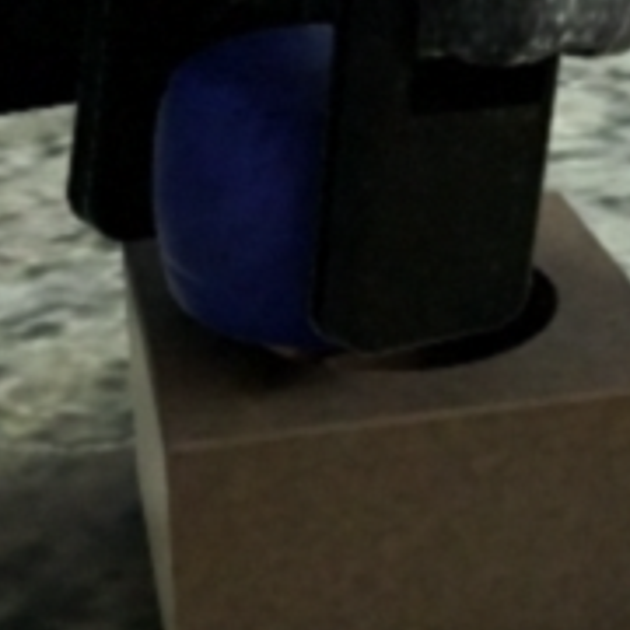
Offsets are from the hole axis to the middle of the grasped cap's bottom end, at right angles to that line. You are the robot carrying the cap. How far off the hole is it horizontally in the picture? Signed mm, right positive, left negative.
-6.7 mm

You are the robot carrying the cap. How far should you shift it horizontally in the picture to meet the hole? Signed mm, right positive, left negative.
+6.7 mm

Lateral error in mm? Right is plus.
-6.7 mm

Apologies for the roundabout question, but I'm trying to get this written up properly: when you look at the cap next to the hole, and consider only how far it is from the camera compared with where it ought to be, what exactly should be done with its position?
Move it farther from the camera

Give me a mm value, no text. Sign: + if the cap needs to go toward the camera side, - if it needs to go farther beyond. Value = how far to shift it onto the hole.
-2.5

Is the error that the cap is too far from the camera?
No
